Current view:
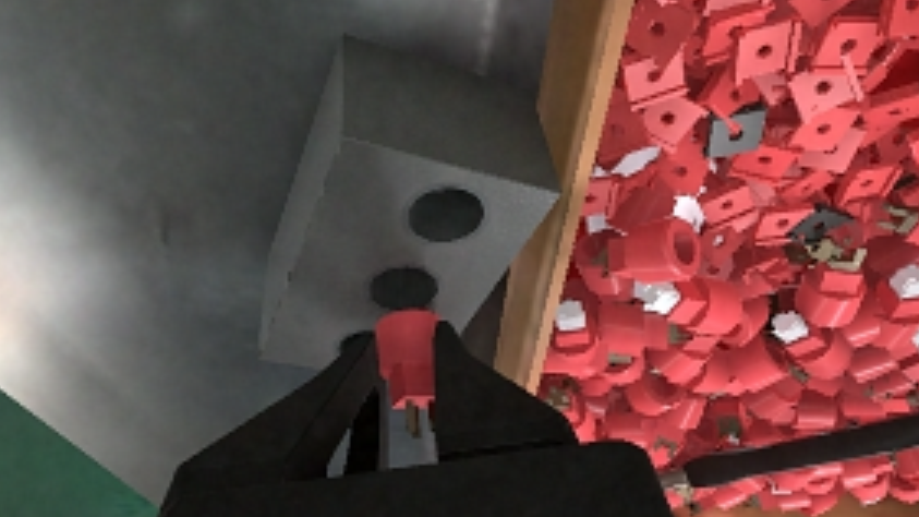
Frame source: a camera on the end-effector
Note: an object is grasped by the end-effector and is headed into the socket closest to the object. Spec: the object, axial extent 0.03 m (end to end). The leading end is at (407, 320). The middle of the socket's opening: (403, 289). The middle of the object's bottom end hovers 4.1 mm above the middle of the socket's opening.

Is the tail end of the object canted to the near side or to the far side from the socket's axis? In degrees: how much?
far side, 15°
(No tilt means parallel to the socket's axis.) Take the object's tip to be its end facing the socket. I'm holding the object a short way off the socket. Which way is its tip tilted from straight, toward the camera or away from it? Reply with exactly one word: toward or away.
toward
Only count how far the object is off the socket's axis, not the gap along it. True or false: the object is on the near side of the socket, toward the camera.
False
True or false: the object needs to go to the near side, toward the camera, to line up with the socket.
True
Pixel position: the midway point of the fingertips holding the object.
(410, 346)
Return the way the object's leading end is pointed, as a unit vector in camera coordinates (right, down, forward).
[-0.10, -0.88, 0.46]
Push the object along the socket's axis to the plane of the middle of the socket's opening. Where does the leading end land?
(407, 308)
